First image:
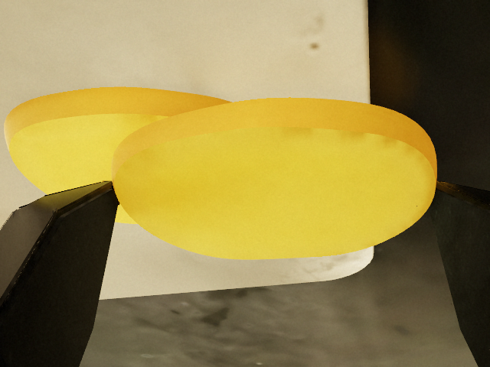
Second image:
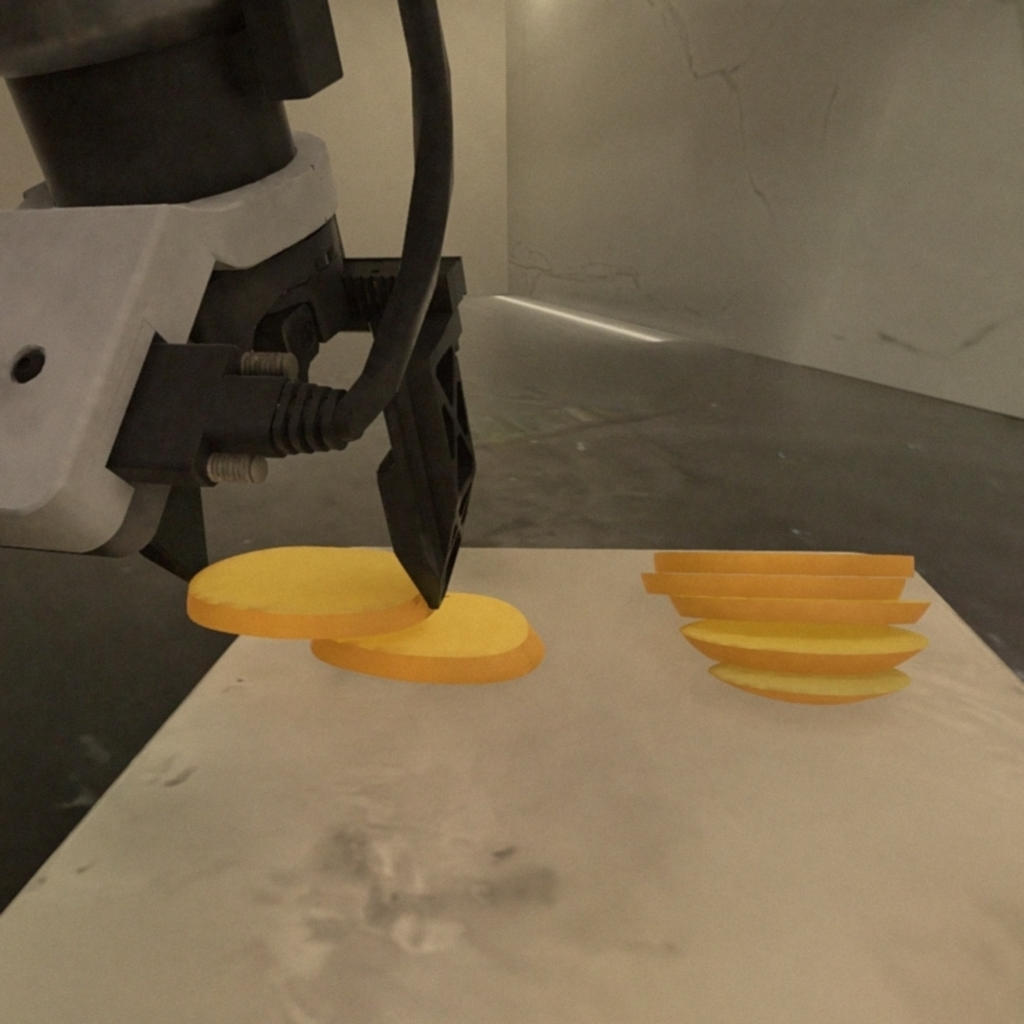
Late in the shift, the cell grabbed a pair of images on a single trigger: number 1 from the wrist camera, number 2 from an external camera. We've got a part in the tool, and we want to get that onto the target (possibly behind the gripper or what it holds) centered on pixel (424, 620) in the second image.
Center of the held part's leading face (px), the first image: (273, 183)
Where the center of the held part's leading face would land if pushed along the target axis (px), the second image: (316, 615)
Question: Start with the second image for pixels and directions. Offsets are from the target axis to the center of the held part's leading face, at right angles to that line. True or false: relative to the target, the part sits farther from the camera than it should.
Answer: True
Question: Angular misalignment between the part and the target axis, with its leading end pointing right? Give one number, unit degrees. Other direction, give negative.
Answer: 1
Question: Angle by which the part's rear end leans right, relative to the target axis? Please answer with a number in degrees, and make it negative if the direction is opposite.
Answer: -1
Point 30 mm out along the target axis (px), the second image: (419, 516)
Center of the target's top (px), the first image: (146, 177)
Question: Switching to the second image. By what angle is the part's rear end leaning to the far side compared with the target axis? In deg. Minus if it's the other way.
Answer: -1
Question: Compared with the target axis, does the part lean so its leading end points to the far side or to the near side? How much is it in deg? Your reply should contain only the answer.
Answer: Far side, 1°
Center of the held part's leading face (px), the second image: (315, 598)
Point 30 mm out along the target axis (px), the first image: (126, 292)
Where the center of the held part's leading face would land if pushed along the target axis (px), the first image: (272, 166)
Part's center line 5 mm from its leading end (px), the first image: (273, 201)
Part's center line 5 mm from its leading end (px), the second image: (313, 581)
